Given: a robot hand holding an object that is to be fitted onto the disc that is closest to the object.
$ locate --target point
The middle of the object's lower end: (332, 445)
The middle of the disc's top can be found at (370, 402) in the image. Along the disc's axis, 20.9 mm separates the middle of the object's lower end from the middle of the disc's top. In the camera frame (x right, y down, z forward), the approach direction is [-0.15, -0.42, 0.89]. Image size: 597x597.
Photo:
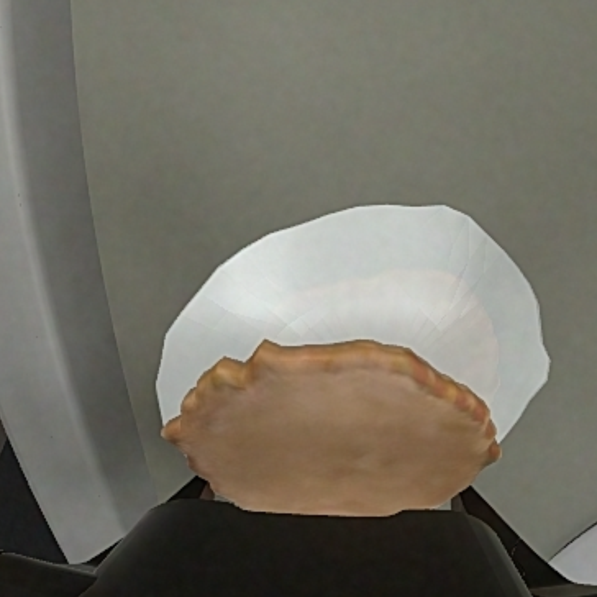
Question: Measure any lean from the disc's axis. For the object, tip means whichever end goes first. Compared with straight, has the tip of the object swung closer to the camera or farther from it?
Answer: closer
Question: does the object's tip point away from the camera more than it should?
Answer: no
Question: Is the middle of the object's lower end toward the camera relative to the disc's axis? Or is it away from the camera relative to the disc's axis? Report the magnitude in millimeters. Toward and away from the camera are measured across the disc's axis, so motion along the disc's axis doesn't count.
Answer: 7 mm toward
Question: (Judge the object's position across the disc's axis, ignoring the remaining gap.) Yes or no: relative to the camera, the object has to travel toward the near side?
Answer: No
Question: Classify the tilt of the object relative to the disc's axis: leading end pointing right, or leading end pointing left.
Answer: right
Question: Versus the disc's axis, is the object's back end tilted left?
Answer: yes
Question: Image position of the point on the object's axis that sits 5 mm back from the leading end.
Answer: (331, 460)
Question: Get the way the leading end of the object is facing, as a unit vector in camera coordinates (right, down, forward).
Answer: [0.07, -0.67, 0.74]
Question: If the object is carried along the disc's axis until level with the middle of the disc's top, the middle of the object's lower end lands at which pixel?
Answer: (320, 403)
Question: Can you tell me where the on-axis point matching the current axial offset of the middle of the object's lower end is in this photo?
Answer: (387, 442)
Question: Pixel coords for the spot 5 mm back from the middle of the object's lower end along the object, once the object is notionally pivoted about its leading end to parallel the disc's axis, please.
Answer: (335, 456)
